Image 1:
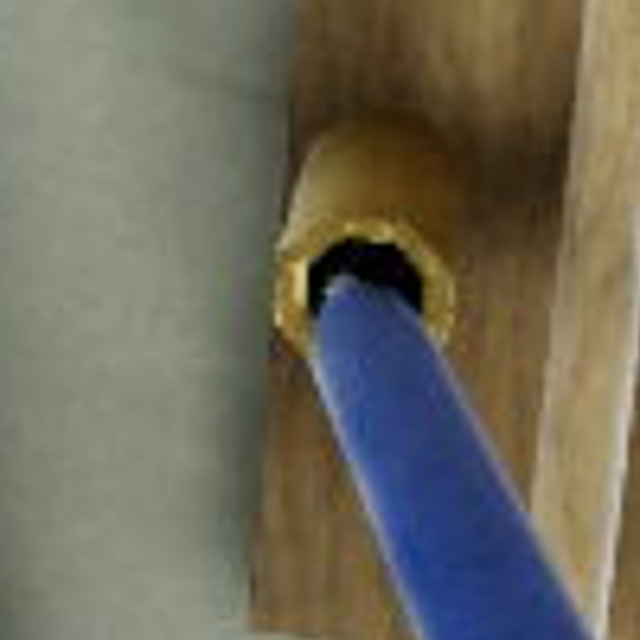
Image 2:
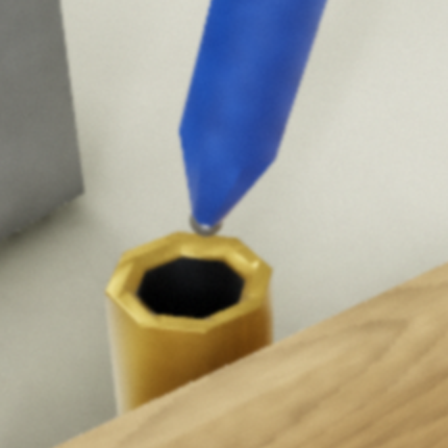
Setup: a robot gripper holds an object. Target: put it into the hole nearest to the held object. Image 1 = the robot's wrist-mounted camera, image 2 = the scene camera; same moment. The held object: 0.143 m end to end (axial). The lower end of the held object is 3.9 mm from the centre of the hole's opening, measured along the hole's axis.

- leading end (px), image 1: [341, 285]
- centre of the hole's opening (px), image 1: [363, 298]
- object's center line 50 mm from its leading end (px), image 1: [452, 526]
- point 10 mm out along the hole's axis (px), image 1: [354, 347]
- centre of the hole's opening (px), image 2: [191, 278]
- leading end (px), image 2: [203, 231]
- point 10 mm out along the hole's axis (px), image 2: [186, 205]
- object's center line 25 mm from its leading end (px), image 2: [253, 57]
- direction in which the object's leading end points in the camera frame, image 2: [-0.37, 0.66, 0.65]
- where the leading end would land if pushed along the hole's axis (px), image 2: [204, 259]
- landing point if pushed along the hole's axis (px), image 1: [345, 267]
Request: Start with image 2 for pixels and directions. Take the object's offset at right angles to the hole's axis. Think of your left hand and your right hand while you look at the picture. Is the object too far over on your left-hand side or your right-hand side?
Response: It's too far over on the right-hand side.
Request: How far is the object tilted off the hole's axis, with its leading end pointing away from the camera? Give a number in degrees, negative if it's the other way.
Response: 10
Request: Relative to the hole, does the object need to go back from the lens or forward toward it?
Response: Forward toward the lens, 3.3 mm.
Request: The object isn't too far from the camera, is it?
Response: Yes, it is.
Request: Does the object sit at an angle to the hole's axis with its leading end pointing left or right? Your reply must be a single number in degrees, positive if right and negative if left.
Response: -13
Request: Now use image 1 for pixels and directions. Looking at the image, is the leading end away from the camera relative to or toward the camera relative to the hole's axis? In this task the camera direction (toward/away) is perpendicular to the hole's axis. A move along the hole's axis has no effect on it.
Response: toward
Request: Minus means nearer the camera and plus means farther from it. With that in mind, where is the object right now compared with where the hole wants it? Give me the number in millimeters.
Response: -2.8 mm
